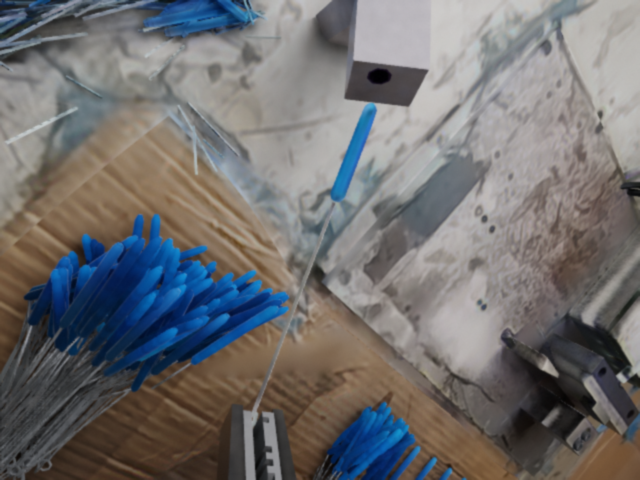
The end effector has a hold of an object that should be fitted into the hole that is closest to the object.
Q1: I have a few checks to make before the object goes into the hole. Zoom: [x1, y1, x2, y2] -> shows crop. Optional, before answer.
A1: [320, 20, 450, 150]
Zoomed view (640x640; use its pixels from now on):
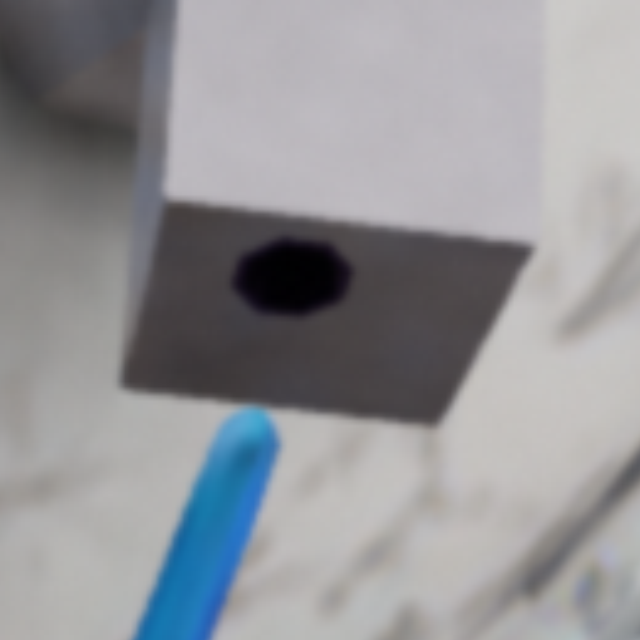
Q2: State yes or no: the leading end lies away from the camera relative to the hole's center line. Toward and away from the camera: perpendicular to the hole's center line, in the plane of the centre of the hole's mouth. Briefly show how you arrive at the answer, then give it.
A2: Leading end at (257,417), hole at (292,278)
Gap along the axis ≈ 12.1 mm
Pushed straight in, it lands at (264,291)
Its miss has a component of 12.5 px away from the camera
Scale that way ≈ 7.85 px/mm
Offset = 12.5 / 7.85 = 1.6 mm
Answer: yes
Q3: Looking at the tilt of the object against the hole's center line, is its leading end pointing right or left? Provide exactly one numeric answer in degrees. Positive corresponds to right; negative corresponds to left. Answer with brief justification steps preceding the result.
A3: Leading end at (257,417)
10 mm back along its center line: (218,519)
If it were straight, that would be at (251,526)
The difference has a component of 33.3 px left
At about 12.33 px/mm, that's 33.3 / 12.33 = 2.7 mm
Its tail end leans asin(2.7 / 10) = 16° that way, so its leading end points right
Answer: 16
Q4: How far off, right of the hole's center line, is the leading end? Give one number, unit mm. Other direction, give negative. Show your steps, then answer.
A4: Leading end at (257,417), hole at (292,278)
Gap along the axis ≈ 12.1 mm
Pushed straight in, it lands at (264,291)
Its miss has a component of 26.8 px left
Scale that way ≈ 12.03 px/mm
Offset = 26.8 / 12.03 = 2.2 mm
Answer: -2.2
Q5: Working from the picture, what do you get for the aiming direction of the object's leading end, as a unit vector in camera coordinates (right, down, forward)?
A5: [0.35, -0.91, 0.22]
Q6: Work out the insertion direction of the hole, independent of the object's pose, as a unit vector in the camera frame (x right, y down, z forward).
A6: [0.08, -0.97, 0.23]
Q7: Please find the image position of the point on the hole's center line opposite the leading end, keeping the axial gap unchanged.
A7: (285,406)
